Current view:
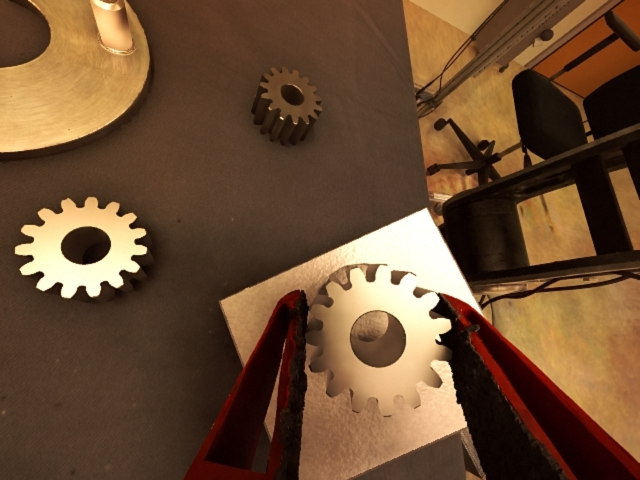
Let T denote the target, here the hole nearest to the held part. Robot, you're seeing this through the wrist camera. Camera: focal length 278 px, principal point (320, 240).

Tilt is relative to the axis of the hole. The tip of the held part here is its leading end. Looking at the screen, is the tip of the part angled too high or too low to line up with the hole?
Too high
